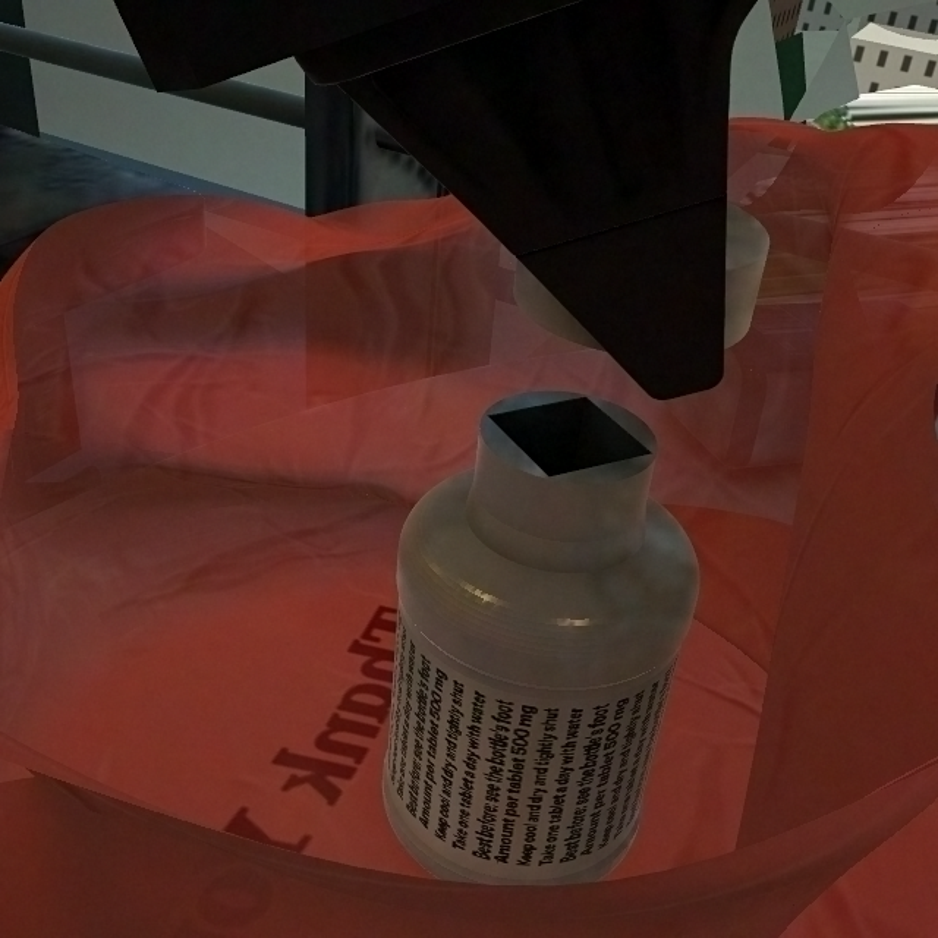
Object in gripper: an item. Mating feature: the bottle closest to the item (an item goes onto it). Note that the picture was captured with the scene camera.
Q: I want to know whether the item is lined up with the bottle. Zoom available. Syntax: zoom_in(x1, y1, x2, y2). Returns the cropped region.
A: zoom_in(440, 170, 860, 590)
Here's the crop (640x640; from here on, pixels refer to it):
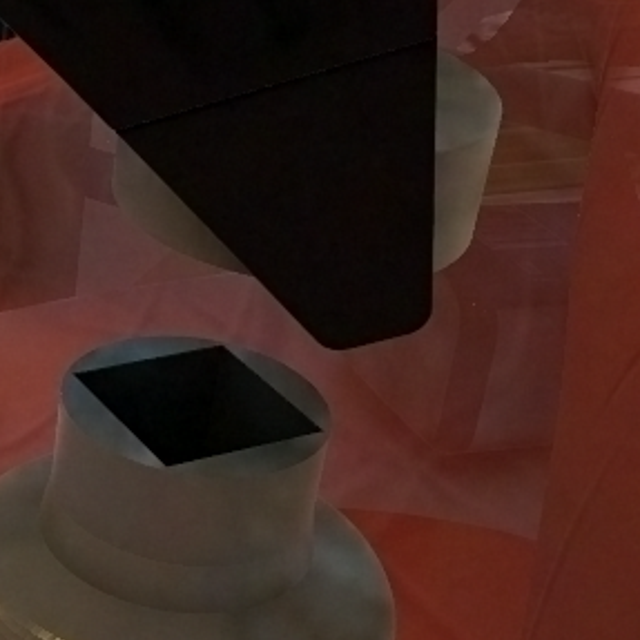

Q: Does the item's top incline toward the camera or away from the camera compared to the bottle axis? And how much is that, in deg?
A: Toward, 1.4°

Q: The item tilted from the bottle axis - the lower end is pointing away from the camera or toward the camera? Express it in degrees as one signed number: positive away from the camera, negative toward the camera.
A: 1.4

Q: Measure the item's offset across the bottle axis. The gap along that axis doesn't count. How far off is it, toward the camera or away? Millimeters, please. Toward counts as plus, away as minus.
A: -6.2 mm

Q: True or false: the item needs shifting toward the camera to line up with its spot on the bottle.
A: True
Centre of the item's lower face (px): (291, 200)
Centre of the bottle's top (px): (196, 401)
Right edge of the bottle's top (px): (332, 423)
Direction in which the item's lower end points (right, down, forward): [-0.08, 0.83, 0.55]
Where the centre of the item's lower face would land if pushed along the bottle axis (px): (257, 384)
